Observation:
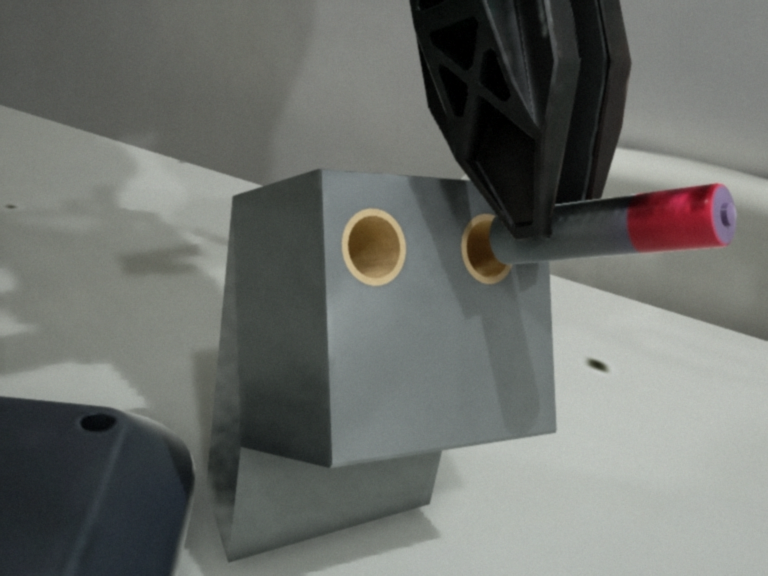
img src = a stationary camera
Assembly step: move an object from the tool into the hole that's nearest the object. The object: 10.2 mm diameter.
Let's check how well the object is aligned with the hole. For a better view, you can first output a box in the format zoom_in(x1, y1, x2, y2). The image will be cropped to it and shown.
zoom_in(440, 100, 740, 400)
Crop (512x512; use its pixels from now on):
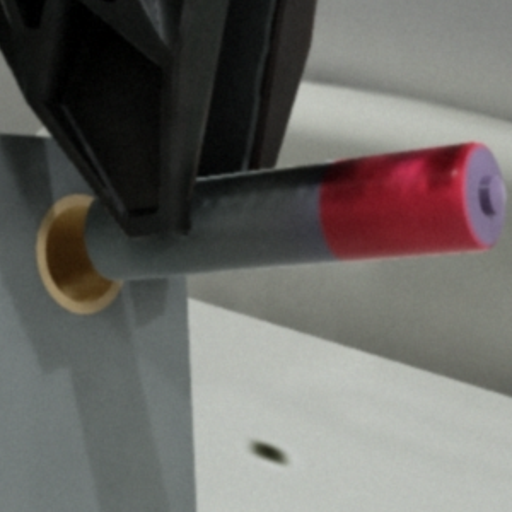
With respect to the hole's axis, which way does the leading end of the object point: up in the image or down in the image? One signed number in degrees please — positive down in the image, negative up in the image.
-1
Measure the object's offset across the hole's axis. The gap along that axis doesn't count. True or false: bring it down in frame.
True
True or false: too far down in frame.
False
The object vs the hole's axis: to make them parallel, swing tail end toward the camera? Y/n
Yes
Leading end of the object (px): (106, 236)
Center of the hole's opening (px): (82, 254)
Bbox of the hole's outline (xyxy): [45, 205, 118, 302]
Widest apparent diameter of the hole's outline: 98 px
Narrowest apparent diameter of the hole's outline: 73 px
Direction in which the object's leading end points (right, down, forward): [-0.73, 0.05, 0.69]
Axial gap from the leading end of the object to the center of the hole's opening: 4.3 mm
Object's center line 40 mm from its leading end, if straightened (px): (405, 195)
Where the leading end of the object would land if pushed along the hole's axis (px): (81, 239)
